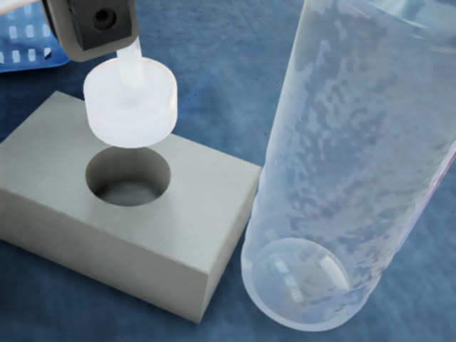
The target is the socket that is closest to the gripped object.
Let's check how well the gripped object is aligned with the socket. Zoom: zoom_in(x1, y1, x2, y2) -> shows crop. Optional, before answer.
zoom_in(0, 10, 250, 260)
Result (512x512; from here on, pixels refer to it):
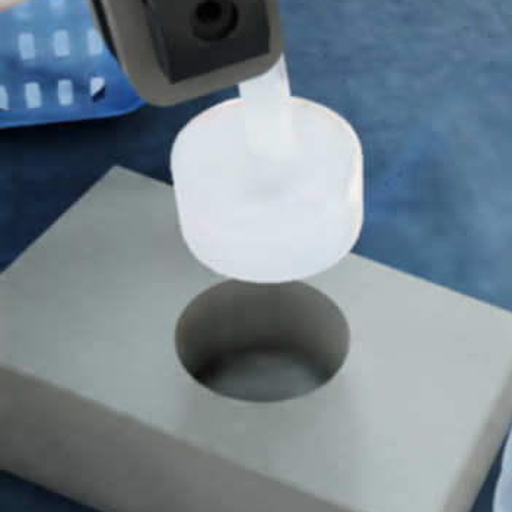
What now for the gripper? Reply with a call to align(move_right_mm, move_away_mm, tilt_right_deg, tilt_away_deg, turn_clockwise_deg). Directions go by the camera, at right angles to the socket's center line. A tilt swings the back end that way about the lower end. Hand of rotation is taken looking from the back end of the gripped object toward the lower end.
align(-1.6, -3.1, 5, 0, 0)
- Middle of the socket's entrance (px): (263, 335)
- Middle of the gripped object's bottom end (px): (273, 225)
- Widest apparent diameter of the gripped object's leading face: 178 px
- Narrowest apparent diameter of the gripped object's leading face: 118 px
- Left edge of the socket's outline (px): (174, 334)
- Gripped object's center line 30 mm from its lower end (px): (259, 79)
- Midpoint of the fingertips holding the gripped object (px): (183, 13)
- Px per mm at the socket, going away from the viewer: 3.9
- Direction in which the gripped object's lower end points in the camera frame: [-0.05, 0.68, 0.73]
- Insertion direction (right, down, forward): [-0.13, 0.68, 0.72]
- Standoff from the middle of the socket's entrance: 2.48 cm
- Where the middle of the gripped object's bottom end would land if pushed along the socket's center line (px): (272, 323)
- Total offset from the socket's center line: 0.35 cm
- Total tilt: 5°
